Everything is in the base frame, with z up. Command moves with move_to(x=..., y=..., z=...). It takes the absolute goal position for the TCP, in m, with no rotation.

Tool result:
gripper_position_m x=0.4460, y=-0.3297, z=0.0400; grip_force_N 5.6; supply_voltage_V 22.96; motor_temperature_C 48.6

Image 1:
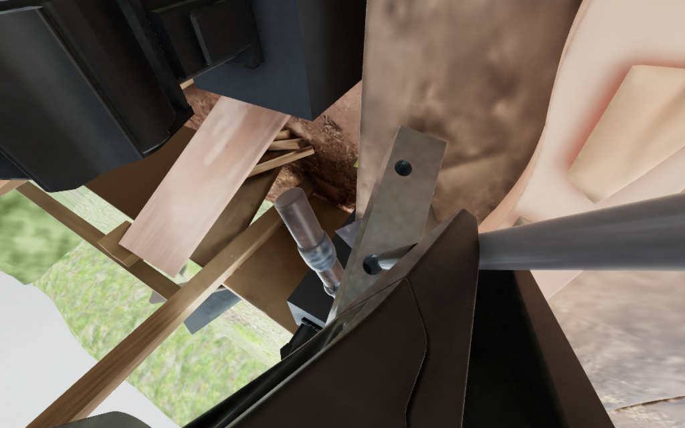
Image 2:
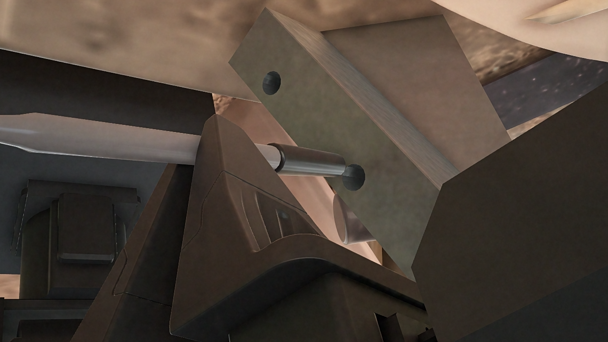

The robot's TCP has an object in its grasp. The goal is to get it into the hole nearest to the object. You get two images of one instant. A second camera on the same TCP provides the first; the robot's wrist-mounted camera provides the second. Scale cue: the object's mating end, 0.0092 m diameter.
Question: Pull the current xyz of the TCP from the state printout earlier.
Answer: x=0.4460, y=-0.3297, z=0.0400
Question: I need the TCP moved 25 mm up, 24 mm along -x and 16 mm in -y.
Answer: move_to(x=0.4220, y=-0.3457, z=0.0650)
